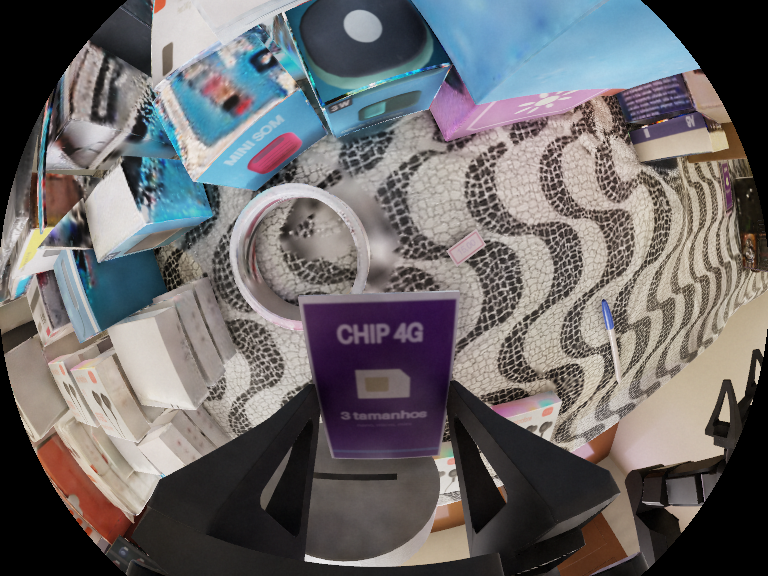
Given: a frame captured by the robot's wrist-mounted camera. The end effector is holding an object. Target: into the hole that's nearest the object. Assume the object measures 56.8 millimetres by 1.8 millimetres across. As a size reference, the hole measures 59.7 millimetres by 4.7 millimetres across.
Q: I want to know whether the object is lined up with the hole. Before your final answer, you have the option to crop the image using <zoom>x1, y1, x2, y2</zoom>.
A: <zoom>190, 190, 540, 540</zoom>
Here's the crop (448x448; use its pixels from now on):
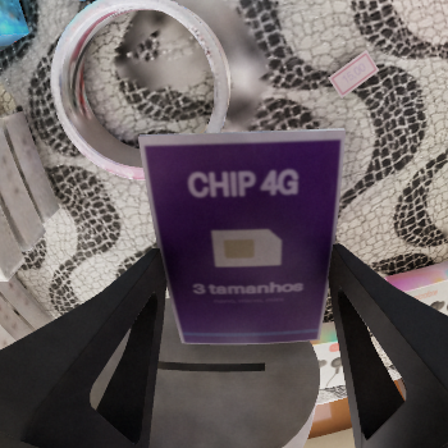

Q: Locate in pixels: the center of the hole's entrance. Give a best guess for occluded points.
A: [198, 367]

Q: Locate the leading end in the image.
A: [250, 342]

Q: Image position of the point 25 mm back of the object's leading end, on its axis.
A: [248, 304]

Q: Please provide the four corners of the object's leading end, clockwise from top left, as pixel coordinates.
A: [183, 340], [318, 336], [318, 339], [182, 343]

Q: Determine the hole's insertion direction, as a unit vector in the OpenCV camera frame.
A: [0.04, 0.97, 0.25]

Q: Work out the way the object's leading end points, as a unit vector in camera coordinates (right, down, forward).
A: [0.03, 0.95, 0.31]

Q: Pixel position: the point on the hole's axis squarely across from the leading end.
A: [192, 343]

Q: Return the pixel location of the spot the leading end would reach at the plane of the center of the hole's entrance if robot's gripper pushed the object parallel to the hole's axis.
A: [252, 366]

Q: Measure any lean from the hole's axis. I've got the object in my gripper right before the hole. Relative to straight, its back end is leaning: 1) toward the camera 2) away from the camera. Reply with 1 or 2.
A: 1

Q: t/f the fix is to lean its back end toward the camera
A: false

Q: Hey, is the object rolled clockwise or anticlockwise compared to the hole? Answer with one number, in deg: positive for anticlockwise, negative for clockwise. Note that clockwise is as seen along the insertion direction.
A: -0.4
